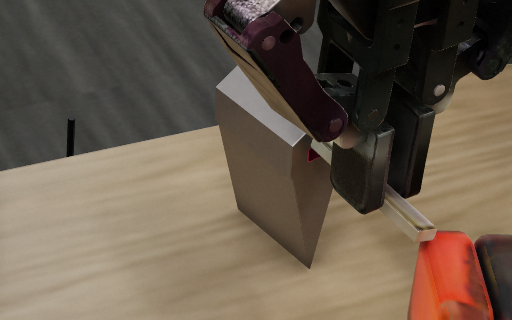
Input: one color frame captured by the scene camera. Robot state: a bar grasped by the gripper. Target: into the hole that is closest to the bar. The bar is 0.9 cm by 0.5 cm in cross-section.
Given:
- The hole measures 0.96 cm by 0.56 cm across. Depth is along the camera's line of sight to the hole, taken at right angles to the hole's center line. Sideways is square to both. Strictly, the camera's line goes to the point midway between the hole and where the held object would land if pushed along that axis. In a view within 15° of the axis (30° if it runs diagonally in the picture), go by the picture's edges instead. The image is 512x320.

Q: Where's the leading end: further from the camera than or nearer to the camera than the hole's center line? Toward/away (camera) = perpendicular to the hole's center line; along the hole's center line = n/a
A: nearer
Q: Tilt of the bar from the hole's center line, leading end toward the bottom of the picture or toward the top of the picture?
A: up
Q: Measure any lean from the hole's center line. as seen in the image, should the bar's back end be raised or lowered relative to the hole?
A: it should be raised.
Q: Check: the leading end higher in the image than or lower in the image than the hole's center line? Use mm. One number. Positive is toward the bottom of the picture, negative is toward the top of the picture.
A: -3.4
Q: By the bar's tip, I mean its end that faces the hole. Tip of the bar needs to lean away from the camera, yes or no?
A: No
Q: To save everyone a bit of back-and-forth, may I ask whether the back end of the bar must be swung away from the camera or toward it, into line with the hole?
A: Away
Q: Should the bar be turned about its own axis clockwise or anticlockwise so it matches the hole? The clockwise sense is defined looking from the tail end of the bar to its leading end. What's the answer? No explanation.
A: anticlockwise
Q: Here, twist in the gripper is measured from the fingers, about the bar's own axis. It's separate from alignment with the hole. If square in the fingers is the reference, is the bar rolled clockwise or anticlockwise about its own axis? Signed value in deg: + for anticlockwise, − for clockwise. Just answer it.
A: -17
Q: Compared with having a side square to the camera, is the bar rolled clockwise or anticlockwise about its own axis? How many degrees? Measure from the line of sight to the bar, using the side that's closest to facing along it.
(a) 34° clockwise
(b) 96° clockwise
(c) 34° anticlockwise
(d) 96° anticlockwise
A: c
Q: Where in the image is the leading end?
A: [321, 140]
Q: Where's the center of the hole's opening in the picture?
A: [319, 150]
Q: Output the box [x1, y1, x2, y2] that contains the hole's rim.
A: [308, 139, 330, 161]
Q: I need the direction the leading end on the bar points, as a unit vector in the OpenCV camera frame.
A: [-0.56, -0.54, 0.63]
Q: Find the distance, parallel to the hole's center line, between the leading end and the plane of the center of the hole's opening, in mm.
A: 0.4 mm
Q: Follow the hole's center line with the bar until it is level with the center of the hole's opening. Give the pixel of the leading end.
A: [320, 139]
